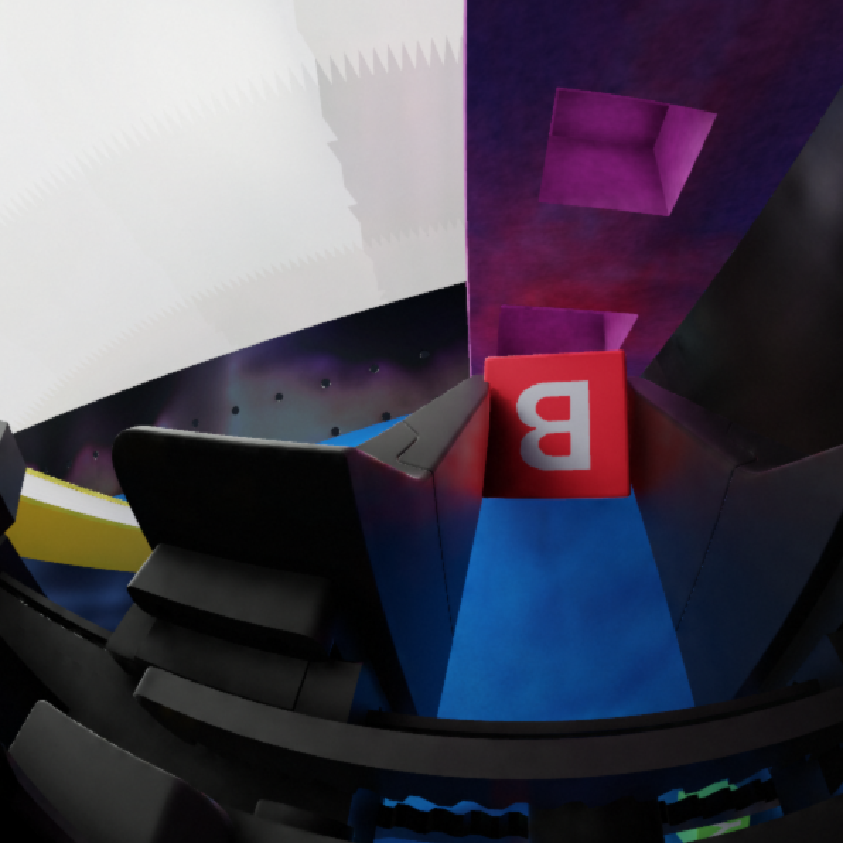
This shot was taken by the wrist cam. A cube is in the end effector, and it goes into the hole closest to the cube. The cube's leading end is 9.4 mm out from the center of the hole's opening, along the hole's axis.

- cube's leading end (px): (562,371)
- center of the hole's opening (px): (560,340)
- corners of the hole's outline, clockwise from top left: (500,304), (639,314), (606,369), (495,362)
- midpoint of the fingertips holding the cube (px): (548,398)
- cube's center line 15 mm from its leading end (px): (562,434)
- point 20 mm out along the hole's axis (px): (561,417)
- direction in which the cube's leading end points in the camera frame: [0.01, -0.95, 0.32]
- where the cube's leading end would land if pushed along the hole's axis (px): (561,336)
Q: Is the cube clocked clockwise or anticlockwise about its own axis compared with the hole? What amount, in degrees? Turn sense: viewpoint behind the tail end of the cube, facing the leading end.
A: 16° anticlockwise
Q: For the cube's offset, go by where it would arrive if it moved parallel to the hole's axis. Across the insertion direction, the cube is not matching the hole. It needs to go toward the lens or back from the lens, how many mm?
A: Back from the lens, 2.4 mm.
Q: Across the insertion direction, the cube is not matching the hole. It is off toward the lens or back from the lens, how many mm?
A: Toward the lens, 2.4 mm.
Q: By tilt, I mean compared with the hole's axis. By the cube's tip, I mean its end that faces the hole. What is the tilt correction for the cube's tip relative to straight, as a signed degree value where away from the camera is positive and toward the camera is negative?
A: +7°
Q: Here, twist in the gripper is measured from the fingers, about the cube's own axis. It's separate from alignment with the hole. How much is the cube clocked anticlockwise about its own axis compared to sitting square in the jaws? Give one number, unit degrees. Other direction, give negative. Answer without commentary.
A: 13
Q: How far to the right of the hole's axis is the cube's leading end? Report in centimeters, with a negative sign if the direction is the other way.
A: 0.02
